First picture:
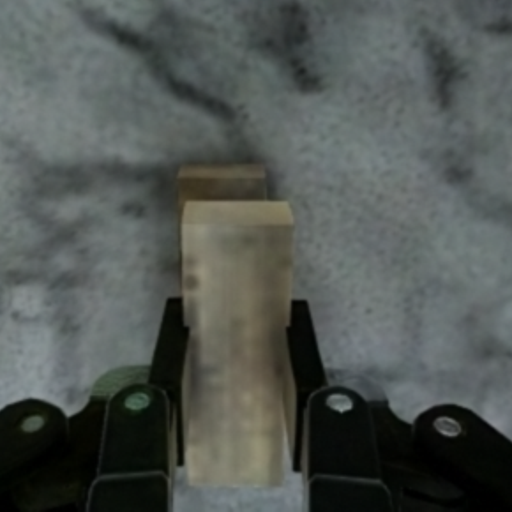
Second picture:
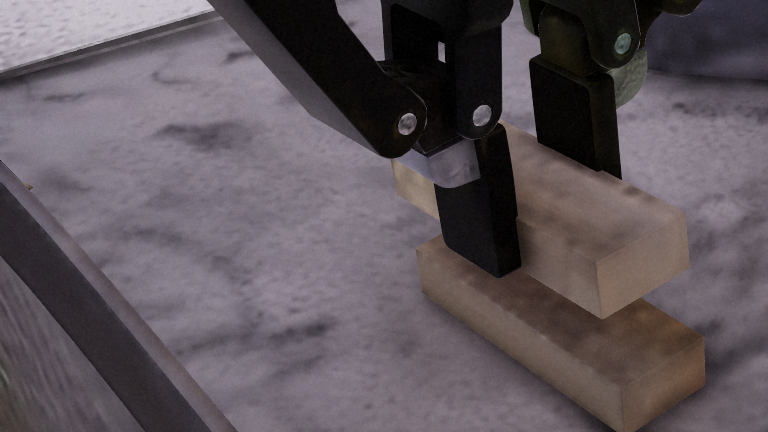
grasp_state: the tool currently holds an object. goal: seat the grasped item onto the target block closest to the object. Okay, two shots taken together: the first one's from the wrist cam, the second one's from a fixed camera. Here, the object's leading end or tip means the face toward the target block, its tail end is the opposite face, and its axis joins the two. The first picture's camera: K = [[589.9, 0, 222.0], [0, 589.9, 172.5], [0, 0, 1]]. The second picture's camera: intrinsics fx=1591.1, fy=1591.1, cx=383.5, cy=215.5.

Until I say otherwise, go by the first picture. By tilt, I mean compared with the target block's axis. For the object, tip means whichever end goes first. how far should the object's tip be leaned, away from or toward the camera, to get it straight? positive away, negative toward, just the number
+3°
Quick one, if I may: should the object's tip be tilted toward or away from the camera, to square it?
Away
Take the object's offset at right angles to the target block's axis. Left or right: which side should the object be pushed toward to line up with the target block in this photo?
left
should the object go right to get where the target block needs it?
no
